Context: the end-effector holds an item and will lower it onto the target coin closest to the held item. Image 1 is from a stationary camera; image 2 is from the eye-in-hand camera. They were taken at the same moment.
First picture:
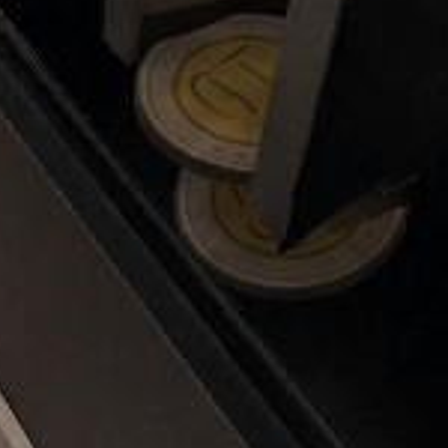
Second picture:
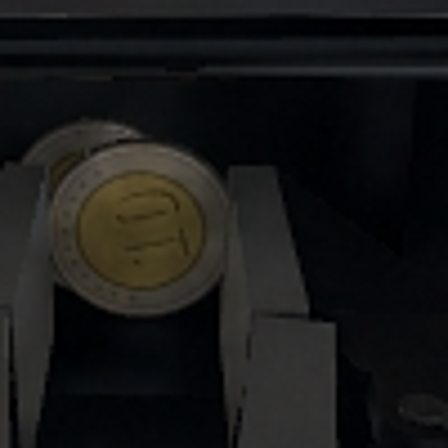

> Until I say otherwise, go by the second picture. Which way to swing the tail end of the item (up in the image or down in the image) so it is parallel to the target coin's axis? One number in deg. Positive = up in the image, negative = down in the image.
12
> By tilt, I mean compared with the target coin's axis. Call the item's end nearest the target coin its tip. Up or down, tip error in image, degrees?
Up 12°
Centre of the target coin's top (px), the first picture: (288, 191)
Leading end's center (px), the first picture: (252, 100)
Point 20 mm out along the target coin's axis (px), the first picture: (281, 78)
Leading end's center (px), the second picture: (140, 227)
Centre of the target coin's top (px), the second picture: (95, 209)
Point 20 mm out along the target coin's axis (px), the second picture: (84, 242)
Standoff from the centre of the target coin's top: 9.5 mm
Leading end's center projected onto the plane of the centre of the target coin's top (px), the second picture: (142, 212)
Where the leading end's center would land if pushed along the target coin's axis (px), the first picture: (256, 152)
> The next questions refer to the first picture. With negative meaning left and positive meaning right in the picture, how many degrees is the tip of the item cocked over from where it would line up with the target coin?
-10°
